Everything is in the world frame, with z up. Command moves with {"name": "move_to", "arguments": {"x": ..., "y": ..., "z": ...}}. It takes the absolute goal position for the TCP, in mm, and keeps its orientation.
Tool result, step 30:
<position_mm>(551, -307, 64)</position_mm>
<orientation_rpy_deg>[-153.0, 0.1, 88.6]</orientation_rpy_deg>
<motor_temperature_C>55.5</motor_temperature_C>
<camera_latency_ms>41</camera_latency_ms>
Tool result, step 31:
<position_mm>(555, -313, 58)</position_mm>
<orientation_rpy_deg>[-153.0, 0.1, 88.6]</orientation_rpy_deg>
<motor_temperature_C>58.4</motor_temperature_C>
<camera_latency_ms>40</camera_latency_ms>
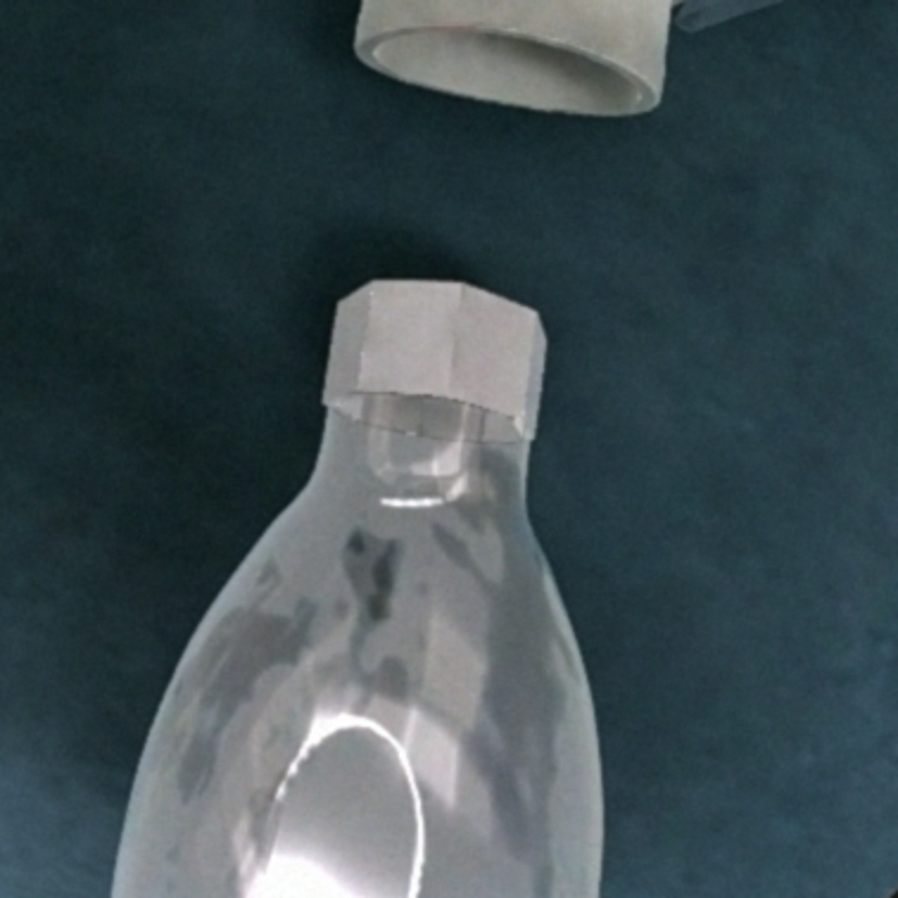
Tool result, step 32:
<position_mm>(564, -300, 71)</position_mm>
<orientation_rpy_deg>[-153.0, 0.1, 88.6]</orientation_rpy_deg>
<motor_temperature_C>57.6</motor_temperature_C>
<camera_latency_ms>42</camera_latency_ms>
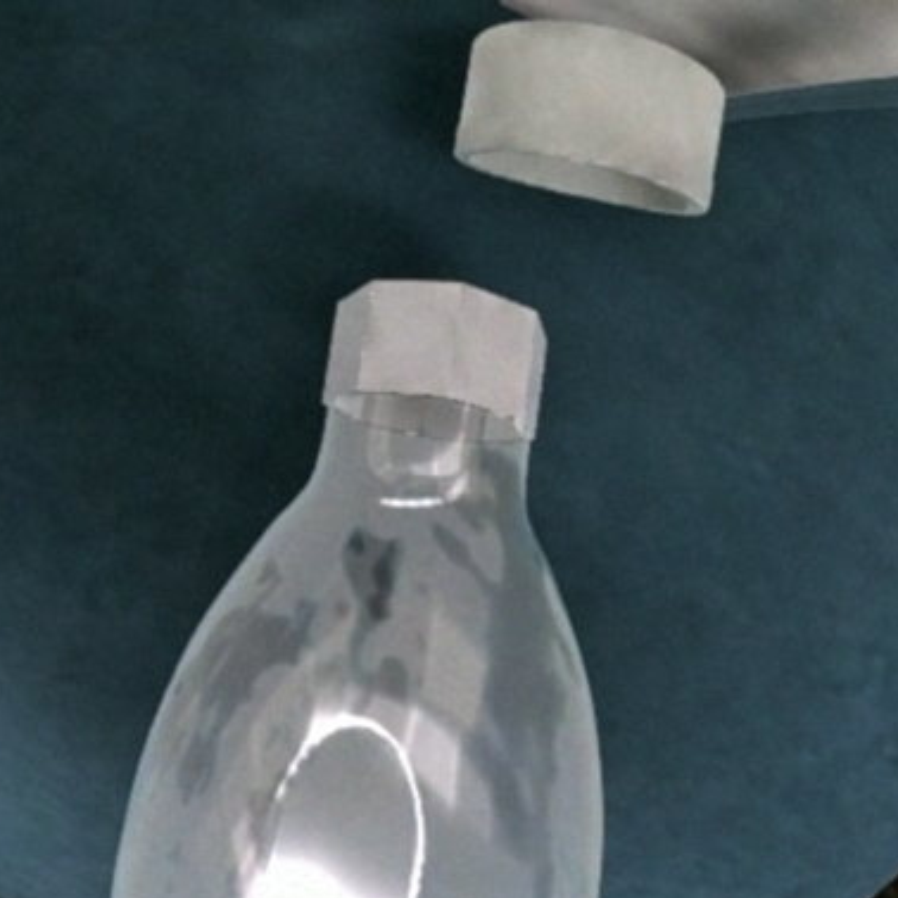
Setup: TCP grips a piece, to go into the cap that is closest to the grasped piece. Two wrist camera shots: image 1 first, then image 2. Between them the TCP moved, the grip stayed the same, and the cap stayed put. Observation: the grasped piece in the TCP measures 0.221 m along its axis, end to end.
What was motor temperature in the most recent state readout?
57.6 C
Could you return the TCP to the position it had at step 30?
{"name": "move_to", "arguments": {"x": 551, "y": -307, "z": 64}}
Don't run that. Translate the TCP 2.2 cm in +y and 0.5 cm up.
{"name": "move_to", "arguments": {"x": 564, "y": -278, "z": 76}}
